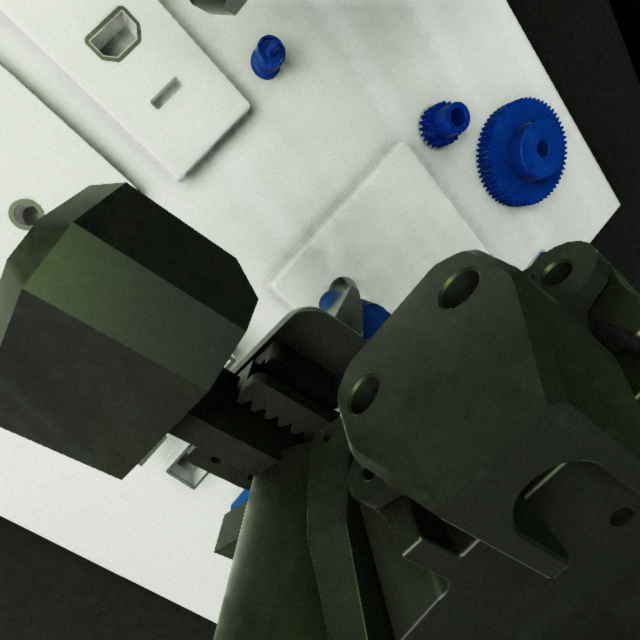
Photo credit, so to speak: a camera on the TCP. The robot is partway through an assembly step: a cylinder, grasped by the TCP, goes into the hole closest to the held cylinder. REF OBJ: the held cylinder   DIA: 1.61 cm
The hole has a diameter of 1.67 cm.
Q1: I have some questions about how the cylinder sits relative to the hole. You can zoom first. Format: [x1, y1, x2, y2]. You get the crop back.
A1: [260, 240, 380, 360]
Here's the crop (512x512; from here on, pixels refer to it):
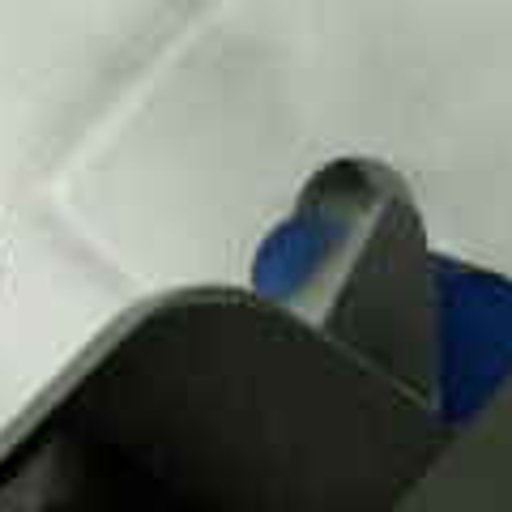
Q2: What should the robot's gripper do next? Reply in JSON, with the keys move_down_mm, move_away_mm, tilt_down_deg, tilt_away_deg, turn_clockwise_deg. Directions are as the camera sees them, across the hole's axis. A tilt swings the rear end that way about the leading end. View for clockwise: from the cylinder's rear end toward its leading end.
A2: {"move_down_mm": -7.8, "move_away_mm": 5.5, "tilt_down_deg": -2, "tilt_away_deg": 2, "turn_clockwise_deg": 0}
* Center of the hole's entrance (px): [356, 224]
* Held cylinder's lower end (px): [312, 276]
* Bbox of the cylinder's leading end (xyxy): [249, 211, 373, 341]
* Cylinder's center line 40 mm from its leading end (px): [442, 338]
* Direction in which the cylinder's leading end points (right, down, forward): [-0.30, -0.19, 0.94]
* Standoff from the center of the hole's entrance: 4.5 mm
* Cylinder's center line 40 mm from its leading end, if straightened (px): [456, 326]
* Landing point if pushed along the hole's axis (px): [299, 272]
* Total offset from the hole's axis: 9.5 mm
